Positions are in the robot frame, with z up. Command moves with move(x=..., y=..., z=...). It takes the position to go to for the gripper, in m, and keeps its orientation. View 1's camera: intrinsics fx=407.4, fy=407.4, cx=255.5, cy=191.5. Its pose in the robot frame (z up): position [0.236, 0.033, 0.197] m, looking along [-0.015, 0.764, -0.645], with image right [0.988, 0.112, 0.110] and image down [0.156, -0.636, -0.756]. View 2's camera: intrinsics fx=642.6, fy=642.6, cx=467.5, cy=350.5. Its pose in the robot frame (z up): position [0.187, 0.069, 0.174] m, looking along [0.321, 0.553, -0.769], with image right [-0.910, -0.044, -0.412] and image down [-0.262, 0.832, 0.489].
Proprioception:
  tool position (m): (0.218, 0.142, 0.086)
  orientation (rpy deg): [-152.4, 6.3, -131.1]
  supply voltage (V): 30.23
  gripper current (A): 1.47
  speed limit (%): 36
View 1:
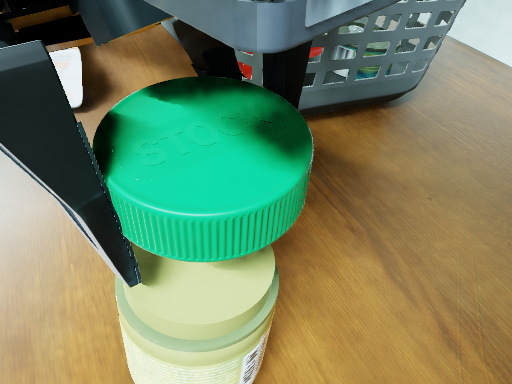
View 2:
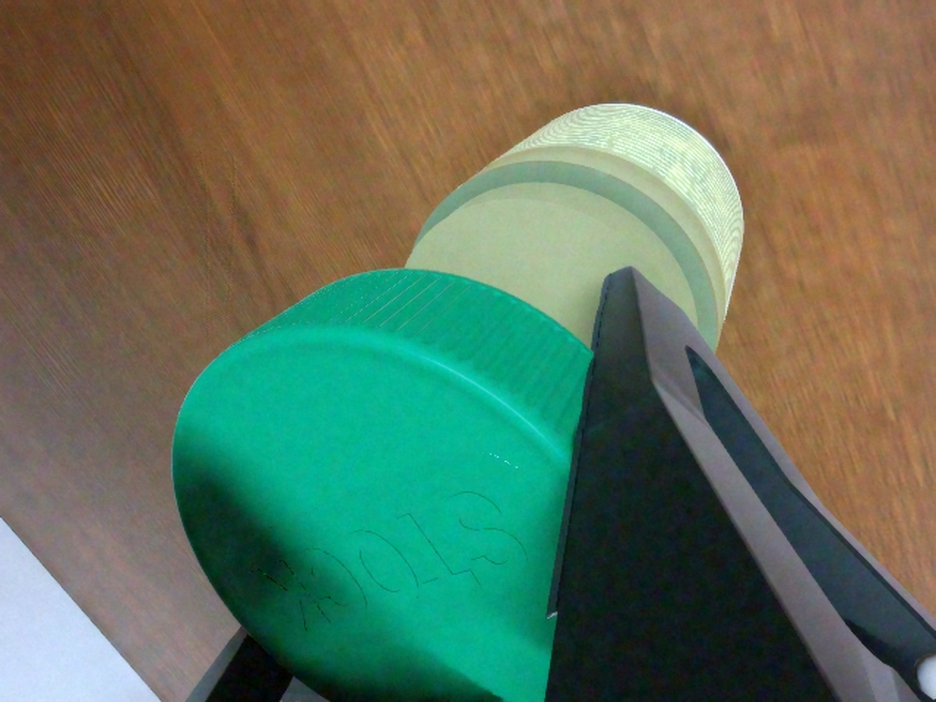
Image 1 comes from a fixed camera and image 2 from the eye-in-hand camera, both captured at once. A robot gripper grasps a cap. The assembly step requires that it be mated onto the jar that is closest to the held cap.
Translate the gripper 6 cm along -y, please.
move(x=0.218, y=0.082, z=0.086)
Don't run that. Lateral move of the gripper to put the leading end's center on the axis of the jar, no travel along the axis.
move(x=0.217, y=0.139, z=0.086)
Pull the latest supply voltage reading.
30.23 V
